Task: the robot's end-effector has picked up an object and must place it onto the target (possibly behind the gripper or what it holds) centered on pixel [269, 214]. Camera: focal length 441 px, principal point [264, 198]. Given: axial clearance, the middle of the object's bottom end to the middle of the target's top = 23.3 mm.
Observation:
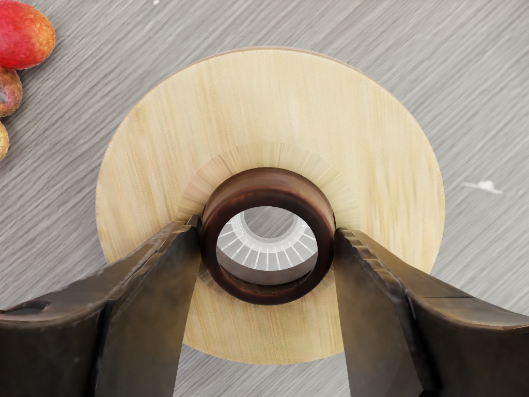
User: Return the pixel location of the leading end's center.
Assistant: [268, 216]

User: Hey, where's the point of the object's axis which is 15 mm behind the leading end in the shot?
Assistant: [267, 234]

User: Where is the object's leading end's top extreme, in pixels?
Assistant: [266, 45]

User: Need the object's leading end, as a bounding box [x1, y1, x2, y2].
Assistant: [107, 46, 433, 344]

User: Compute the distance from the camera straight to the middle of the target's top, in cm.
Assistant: 18.8 cm

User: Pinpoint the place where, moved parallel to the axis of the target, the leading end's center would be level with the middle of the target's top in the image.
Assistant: [269, 213]

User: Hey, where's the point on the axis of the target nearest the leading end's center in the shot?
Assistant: [268, 216]

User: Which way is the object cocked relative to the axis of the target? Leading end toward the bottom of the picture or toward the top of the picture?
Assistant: Up

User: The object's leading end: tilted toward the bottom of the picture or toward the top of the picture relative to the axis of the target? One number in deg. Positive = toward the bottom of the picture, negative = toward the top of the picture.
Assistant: -22.4

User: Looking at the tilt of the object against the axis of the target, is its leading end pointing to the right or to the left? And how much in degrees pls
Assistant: Right, 0.8°
